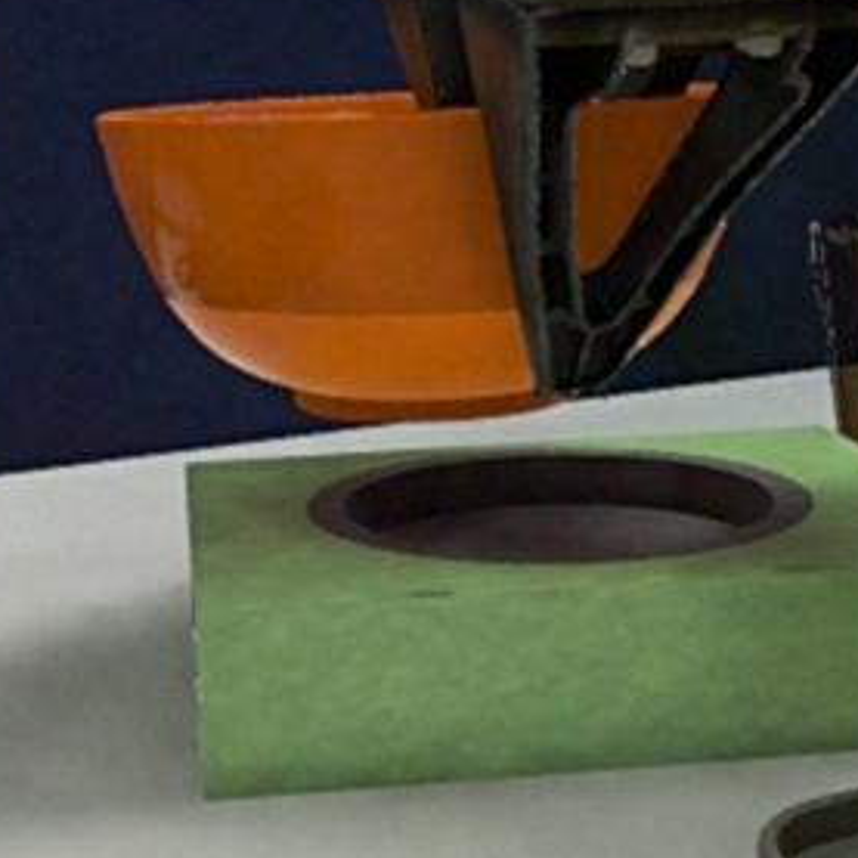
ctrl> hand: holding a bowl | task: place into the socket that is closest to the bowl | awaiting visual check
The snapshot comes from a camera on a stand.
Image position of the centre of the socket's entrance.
(556, 498)

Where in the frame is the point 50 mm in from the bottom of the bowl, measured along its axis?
(425, 124)

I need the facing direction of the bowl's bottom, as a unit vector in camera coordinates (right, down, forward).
[0.04, 0.99, 0.16]

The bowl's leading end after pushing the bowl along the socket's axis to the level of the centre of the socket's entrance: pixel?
(439, 516)

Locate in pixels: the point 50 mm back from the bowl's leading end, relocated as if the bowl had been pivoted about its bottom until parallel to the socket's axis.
(427, 124)
